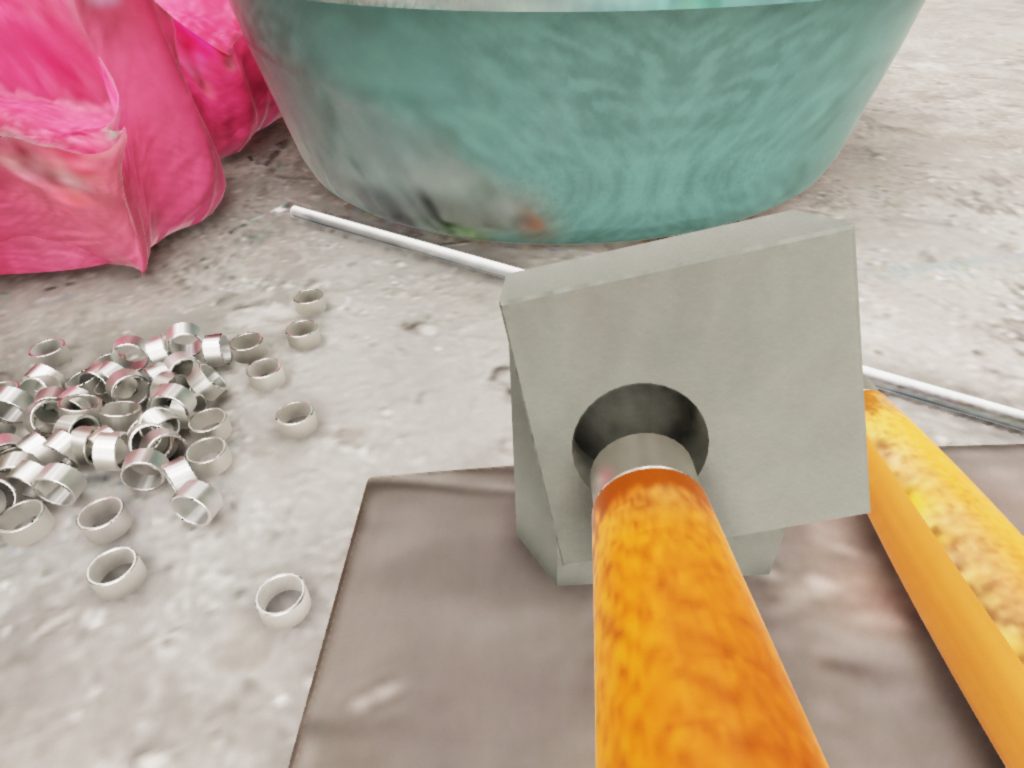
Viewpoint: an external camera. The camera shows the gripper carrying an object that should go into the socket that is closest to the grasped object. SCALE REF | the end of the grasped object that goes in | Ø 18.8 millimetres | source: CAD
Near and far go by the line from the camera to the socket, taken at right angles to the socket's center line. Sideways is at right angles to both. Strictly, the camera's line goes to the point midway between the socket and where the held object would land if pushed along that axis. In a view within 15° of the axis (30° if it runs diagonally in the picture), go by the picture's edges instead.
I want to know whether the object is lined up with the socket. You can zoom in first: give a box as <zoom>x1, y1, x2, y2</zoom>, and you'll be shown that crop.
<zoom>330, 208, 890, 768</zoom>
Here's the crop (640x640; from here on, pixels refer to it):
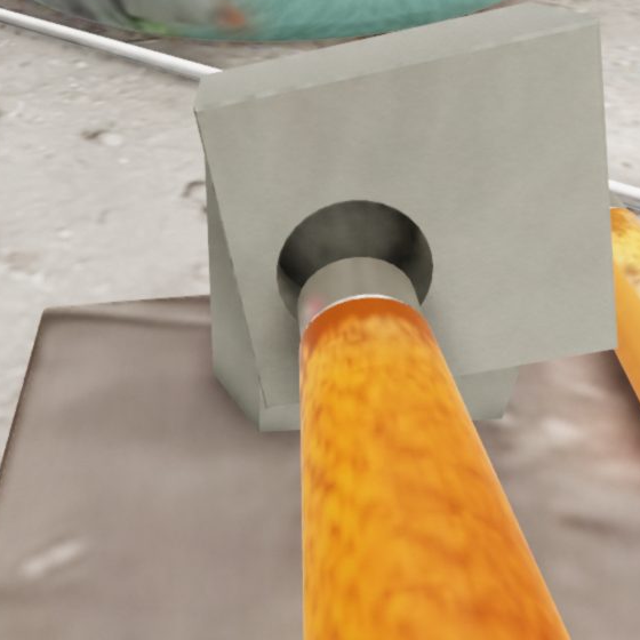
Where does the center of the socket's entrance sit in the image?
(354, 273)
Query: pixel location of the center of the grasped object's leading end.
(354, 297)
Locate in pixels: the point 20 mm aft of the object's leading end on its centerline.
(376, 396)
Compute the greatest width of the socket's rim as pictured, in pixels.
157
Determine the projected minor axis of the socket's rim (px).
139
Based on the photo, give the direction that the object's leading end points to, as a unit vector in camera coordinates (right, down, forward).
[0.03, -0.52, 0.85]
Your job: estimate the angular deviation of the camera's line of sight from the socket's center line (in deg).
27
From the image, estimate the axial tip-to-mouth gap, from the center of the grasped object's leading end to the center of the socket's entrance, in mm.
3.1
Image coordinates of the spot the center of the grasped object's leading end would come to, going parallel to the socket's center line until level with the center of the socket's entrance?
(351, 288)
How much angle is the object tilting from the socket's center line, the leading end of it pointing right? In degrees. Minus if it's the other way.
4
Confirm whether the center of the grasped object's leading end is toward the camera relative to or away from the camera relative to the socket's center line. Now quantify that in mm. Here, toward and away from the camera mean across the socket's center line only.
2.4 mm away
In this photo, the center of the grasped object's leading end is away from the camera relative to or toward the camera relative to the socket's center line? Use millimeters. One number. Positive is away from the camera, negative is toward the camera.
2.4
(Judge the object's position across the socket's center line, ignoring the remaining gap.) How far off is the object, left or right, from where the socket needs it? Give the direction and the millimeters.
1.1 mm left
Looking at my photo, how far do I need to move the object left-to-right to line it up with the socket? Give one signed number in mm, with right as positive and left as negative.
+1.1 mm
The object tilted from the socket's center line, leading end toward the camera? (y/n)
yes
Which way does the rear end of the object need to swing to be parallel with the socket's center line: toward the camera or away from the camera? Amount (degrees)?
11° toward
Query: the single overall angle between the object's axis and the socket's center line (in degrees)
12
